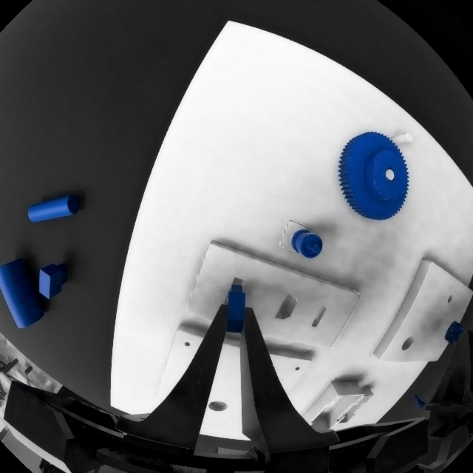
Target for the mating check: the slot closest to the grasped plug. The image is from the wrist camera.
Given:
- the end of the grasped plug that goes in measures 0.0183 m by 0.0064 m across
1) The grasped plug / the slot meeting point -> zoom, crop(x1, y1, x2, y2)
crop(190, 250, 290, 350)
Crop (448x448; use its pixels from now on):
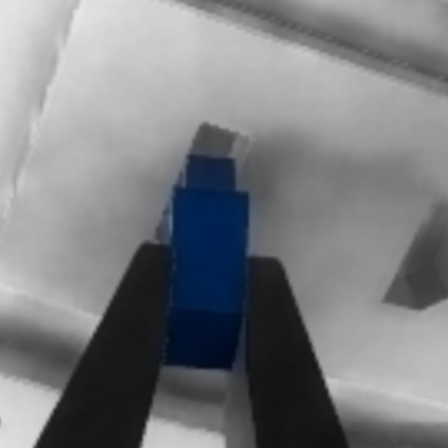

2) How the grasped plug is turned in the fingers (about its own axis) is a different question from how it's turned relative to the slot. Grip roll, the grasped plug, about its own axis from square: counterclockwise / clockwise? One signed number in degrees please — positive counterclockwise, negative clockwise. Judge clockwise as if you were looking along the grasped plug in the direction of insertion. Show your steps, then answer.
Across its leading end, its midline runs from (180, 209) to (227, 213)
Square in the fingers, that would run from (180, 208) to (227, 213)
So it's rolled about 2° counterclockwise
Final answer: 2

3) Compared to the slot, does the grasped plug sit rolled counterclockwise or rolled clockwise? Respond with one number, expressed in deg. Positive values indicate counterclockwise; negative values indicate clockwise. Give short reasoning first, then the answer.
Across its leading end, its midline runs from (180, 209) to (227, 213)
Matched to the slot, that would run from (181, 204) to (225, 217)
So it's rolled about 15° counterclockwise
Final answer: 15

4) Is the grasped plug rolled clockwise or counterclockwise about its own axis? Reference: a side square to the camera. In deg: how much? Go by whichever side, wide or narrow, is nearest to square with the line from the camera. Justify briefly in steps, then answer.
Across its leading end, its midline runs from (180, 209) to (227, 213)
Square to the camera, that would run from (180, 210) to (227, 211)
So it's rolled about 5° clockwise
Final answer: 5° clockwise

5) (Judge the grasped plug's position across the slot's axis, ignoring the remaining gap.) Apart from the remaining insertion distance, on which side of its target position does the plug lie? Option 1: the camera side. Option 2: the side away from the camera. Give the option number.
2

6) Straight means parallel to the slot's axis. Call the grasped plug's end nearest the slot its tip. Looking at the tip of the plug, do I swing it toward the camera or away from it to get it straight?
Away

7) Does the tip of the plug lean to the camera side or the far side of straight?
It leans to the camera side, by 9°.
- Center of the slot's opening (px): (202, 190)
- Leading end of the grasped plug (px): (203, 211)
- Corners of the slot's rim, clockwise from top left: (201, 121), (253, 138), (202, 255), (152, 240)
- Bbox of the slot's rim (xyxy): [152, 121, 253, 255]
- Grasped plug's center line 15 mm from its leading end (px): (202, 280)
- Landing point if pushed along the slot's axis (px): (203, 203)
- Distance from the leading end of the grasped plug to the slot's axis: 2.0 mm
